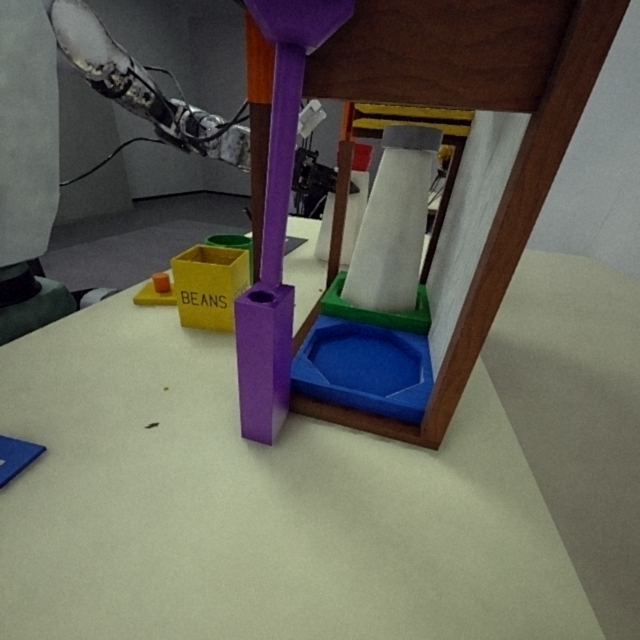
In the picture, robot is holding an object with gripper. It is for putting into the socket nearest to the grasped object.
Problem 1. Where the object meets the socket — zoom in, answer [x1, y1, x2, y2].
[220, 210, 360, 350]
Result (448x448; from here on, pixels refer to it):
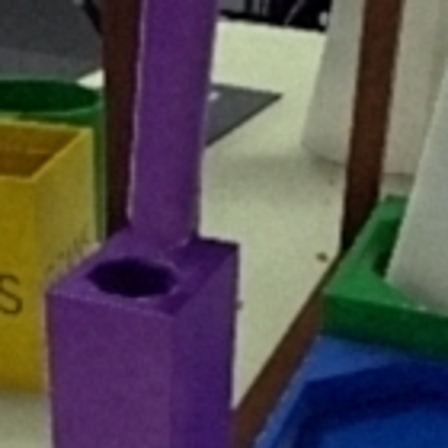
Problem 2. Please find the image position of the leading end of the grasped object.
(160, 239)
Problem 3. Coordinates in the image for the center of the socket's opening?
(135, 276)
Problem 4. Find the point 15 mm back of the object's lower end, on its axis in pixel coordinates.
(169, 139)
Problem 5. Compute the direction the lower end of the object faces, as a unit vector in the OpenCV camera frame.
[-0.17, 0.84, 0.52]
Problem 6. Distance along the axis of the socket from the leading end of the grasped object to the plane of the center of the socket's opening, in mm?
7.3 mm
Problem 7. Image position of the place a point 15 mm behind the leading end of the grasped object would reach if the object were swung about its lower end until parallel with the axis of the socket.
(161, 137)
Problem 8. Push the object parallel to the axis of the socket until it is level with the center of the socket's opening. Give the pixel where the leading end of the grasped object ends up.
(160, 285)
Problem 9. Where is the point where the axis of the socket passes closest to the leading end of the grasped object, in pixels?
(135, 231)
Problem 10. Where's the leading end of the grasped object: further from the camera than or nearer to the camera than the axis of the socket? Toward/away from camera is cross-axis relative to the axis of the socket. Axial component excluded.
Nearer
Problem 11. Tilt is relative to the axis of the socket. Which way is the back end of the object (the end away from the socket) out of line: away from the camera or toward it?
Toward it
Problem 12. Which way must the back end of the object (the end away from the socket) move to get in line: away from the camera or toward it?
Away from the camera
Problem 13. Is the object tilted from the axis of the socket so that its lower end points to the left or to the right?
Left
